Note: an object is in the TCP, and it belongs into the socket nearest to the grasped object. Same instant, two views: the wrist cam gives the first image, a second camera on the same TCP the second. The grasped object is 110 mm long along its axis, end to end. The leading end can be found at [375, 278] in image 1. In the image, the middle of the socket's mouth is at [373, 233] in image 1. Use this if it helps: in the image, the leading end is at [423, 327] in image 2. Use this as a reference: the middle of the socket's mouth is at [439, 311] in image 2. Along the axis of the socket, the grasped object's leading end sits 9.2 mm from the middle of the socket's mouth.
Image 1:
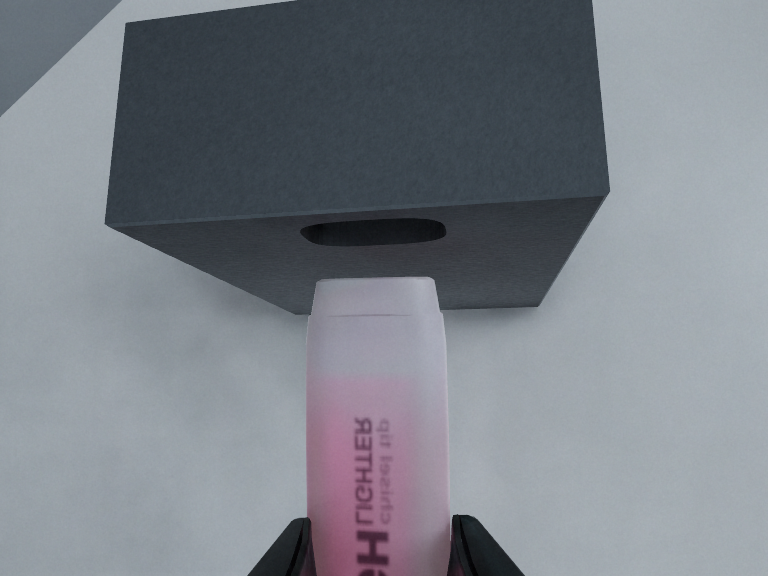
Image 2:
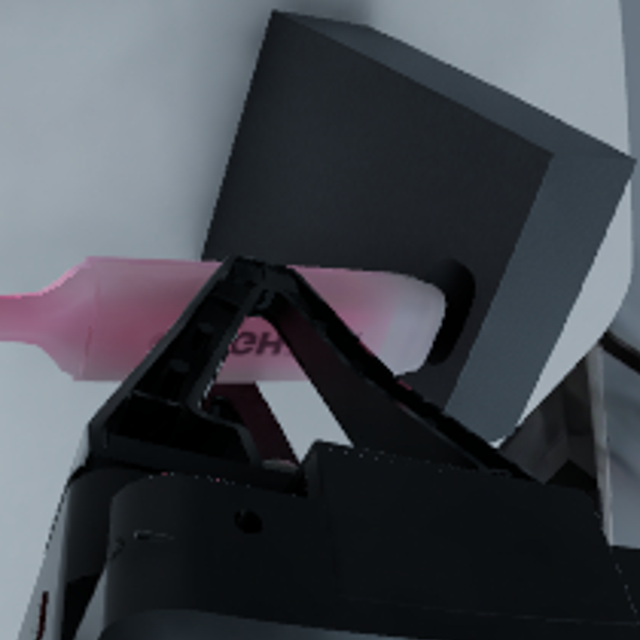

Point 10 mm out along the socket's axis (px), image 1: [373, 286]
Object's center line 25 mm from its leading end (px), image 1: [377, 422]
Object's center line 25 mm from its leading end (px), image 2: [333, 326]
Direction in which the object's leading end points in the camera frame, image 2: [0.84, 0.07, 0.53]
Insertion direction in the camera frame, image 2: [0.75, -0.04, 0.66]
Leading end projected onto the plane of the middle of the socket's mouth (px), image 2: [448, 322]
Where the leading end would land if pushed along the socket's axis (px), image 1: [375, 227]
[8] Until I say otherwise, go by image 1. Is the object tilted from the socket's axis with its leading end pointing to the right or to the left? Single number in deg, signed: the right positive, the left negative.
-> -1
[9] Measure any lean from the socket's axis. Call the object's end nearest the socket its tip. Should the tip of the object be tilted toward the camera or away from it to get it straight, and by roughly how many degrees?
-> Away from the camera, 11°
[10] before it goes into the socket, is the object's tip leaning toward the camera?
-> yes
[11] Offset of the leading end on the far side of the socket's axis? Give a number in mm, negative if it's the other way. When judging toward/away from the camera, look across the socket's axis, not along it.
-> -4
